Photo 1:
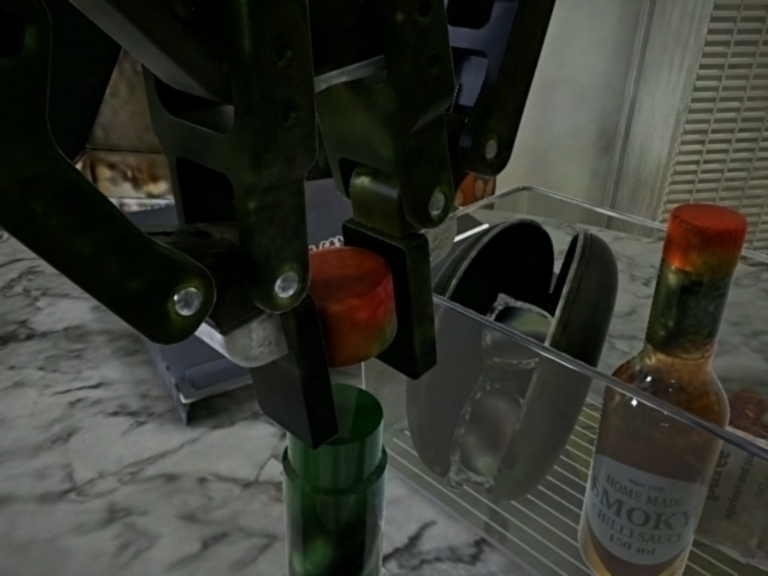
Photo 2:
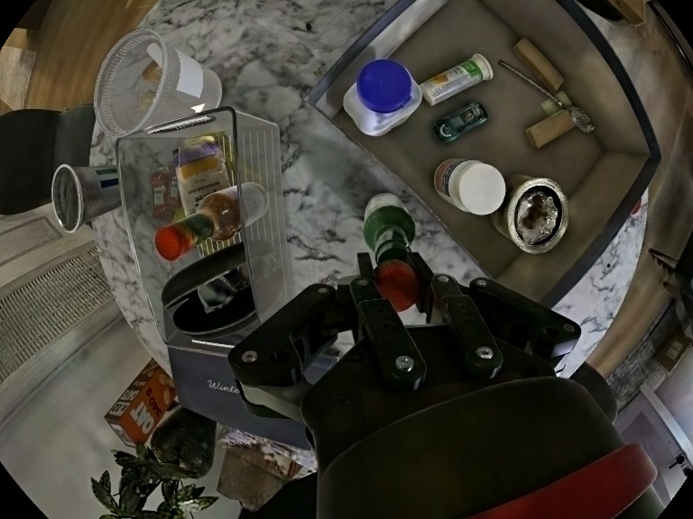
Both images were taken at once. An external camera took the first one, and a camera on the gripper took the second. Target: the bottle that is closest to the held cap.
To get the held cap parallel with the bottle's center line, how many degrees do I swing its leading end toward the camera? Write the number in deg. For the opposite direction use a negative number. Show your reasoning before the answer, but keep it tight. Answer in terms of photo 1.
Leading end at [340, 332]
10 mm back along its center line: [333, 295]
If it were straight, that would be at [339, 293]
The difference has a component of 1.4 px toward the camera
At about 2.25 px/mm, that's 1.4 / 2.25 = 0.6 mm
Its tail end leans asin(0.6 / 10) = 3° that way, so its leading end points away from the camera
=> 3
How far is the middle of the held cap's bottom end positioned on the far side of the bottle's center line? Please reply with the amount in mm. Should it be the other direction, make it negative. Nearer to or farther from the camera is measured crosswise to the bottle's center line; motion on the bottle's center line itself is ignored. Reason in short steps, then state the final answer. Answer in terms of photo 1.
Photo 1: leading end at [340, 332], bottle at [334, 412]
Photo 2: leading end at [392, 280], bottle at [395, 264]
Let g be the gap along the axis, d the offset away from photo 1's camera, and s the offset to the right in photo 1
s ≈ 1.3 mm
In photo 1 it looks 17.7 mm out along the axis: 0.78 g + 0.63 d = 17.7
In photo 2 it looks -3.2 mm across the axis (right is positive): -0.79 d - 0.62 s = -3.2
Solving: g = 20.2 mm, d = 3.0 mm
=> 3.0
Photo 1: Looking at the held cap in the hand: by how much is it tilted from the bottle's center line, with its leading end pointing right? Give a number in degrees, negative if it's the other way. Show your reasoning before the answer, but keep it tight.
Leading end at [340, 332]
10 mm back along its center line: [333, 295]
If it were straight, that would be at [339, 293]
The difference has a component of 6.1 px left
At about 4.62 px/mm, that's 6.1 / 4.62 = 1.3 mm
Its tail end leans asin(1.3 / 10) = 7° that way, so its leading end points right
=> 7
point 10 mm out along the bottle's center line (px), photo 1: [334, 377]
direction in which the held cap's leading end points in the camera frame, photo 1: [0.10, 0.84, 0.54]
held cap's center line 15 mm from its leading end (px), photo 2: [397, 293]
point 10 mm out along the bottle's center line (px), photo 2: [396, 270]
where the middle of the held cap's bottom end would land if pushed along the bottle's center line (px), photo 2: [390, 266]
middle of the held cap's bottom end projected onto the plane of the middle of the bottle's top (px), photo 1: [340, 404]
